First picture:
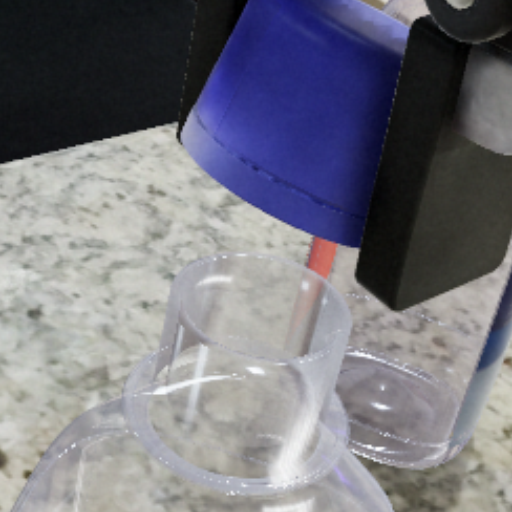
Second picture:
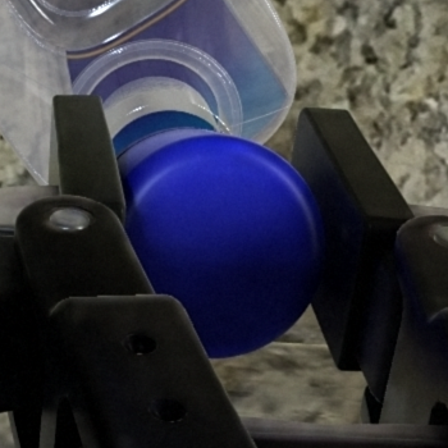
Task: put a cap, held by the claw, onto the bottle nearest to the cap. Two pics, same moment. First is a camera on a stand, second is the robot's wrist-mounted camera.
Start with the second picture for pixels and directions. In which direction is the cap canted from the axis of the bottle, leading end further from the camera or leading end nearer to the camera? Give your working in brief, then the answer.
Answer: Leading end at (184, 228)
20 mm back along its center line: (212, 246)
If it were straight, that would be at (207, 298)
The difference has a component of 42.8 px nearer to the camera
At about 6.51 px/mm, that's 42.8 / 6.51 = 6.6 mm
Its rear end leans asin(6.6 / 20) = 19° that way, so its leading end points further from the camera
=> Further
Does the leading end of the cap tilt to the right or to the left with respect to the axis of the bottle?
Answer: Left
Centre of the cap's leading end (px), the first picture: (288, 187)
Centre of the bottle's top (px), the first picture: (261, 306)
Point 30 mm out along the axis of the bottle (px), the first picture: (306, 117)
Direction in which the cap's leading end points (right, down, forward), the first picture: [-0.45, 0.83, 0.34]
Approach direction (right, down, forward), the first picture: [-0.19, 0.78, 0.59]
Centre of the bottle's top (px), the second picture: (166, 170)
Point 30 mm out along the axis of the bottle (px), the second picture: (195, 258)
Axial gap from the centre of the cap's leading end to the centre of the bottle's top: 19.8 mm
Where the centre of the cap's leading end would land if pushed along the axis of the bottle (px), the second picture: (166, 173)
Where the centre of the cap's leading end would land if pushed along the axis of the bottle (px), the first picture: (259, 307)
